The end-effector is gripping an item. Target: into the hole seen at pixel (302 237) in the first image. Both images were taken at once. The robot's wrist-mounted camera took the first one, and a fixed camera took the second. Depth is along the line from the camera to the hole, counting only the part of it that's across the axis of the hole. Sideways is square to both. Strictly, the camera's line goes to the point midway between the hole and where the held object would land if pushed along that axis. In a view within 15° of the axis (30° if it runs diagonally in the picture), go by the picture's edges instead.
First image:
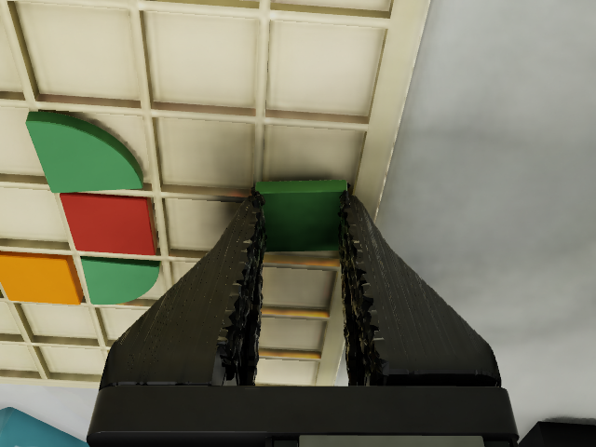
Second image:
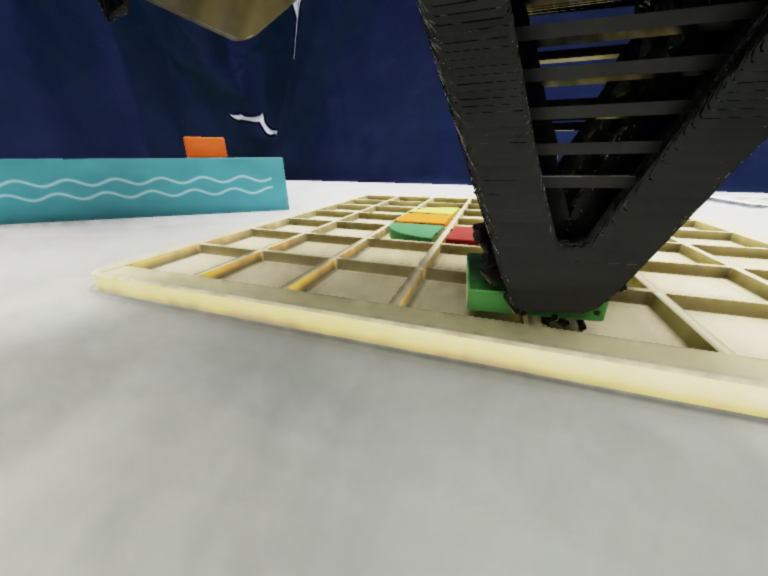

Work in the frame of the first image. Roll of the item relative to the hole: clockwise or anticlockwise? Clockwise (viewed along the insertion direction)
Anticlockwise

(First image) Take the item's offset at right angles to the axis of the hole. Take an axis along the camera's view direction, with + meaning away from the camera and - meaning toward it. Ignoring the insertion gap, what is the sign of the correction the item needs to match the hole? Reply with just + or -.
+

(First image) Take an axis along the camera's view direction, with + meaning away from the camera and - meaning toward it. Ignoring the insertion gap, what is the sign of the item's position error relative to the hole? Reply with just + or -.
-

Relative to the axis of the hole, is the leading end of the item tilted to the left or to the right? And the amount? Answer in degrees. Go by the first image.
Left, 1°
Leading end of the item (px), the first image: (302, 211)
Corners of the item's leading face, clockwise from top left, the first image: (255, 181), (346, 179), (344, 239), (262, 241)
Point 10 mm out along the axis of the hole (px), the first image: (301, 261)
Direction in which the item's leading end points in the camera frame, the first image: [0.00, -0.73, 0.68]
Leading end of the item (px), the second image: (522, 290)
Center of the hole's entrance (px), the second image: (465, 290)
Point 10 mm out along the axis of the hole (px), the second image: (469, 251)
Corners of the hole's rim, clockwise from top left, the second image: (423, 268), (522, 278), (529, 325), (396, 305)
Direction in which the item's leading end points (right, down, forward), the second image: [0.02, 0.92, 0.40]
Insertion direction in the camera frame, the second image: [0.01, 0.92, 0.38]
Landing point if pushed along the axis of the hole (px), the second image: (521, 295)
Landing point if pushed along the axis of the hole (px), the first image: (302, 208)
